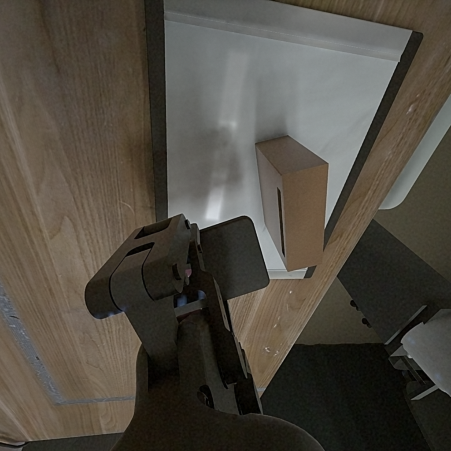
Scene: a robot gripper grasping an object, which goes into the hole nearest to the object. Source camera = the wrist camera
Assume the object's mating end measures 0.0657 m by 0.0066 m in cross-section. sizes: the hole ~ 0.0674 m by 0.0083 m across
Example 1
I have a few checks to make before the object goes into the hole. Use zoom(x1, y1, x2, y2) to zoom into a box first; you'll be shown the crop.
zoom(140, 170, 310, 340)
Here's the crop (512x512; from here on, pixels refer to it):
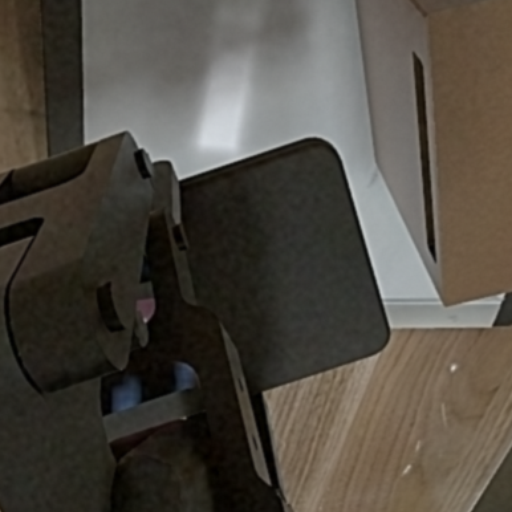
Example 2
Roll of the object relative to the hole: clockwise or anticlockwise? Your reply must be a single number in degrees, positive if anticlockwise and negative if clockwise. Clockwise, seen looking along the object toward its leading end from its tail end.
12
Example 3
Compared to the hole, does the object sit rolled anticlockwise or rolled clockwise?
anticlockwise
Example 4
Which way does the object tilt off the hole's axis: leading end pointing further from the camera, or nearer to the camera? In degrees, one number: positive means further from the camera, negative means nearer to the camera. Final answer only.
-1
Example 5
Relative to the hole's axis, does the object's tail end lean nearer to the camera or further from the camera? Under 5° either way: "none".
none
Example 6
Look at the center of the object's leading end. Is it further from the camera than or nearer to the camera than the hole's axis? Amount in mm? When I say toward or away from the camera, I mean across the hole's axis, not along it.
6.3 mm nearer
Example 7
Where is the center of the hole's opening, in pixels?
x=425, y=166
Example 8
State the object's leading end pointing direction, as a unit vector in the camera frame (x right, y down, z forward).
[0.95, -0.32, -0.02]
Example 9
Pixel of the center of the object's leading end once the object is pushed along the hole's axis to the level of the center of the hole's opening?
x=446, y=225
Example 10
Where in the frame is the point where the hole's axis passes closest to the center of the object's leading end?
x=348, y=185
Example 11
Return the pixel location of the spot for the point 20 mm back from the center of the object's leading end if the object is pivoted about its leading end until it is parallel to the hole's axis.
x=290, y=262
